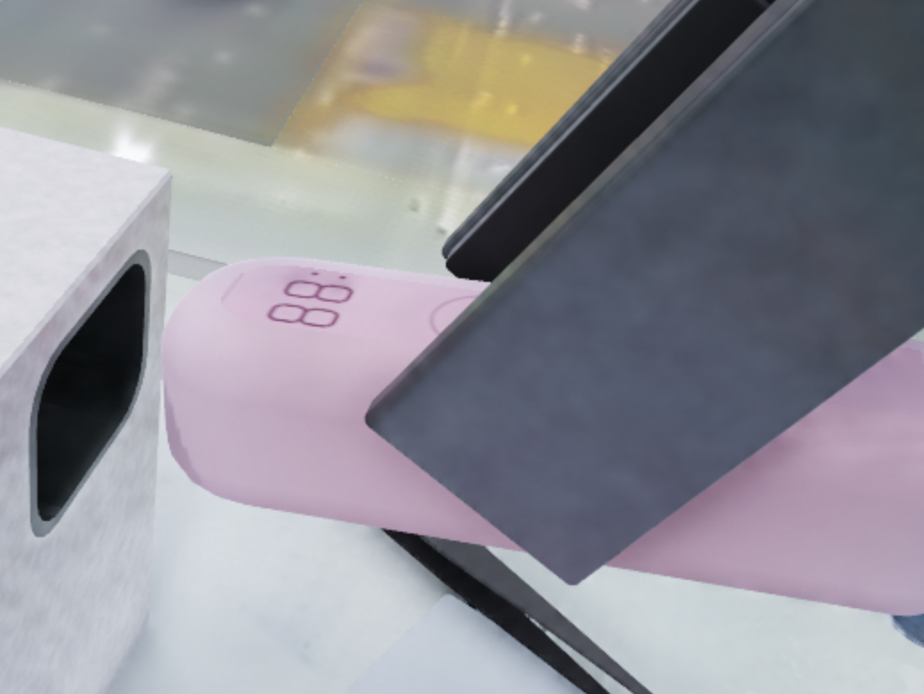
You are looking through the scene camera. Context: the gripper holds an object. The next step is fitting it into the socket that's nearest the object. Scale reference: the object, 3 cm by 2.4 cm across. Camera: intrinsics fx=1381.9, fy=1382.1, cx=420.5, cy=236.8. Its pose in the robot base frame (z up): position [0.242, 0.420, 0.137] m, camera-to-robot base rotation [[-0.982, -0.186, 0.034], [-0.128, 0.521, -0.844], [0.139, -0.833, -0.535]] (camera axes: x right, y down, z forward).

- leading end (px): (175, 361)
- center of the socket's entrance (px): (94, 388)
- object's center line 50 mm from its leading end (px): (565, 420)
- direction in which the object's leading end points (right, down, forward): [-0.97, -0.12, 0.19]
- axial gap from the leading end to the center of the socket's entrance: 7.8 mm
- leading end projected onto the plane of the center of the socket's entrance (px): (118, 346)
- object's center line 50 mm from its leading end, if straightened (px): (558, 464)

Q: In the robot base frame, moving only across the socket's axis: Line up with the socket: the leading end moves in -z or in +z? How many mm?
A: -z, 1.6 mm

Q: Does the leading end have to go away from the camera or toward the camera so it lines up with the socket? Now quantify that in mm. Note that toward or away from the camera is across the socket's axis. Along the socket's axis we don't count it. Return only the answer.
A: toward, 4.2 mm

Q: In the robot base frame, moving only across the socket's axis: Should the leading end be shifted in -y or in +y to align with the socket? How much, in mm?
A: +y, 7.0 mm

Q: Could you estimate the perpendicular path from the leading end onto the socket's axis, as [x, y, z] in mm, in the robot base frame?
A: [0.8, 7.0, -1.6]

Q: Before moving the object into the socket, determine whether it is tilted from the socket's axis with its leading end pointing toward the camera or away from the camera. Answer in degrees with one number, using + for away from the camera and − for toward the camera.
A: 5

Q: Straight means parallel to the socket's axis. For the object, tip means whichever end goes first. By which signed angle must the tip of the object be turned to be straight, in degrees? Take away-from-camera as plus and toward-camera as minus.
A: -5°

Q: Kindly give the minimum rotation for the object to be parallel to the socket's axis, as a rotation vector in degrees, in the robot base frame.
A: [-1, -8, 0]

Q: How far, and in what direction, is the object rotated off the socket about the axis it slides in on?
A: 5 degrees clockwise

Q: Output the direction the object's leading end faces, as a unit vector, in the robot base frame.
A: [0.99, -0.10, -0.13]
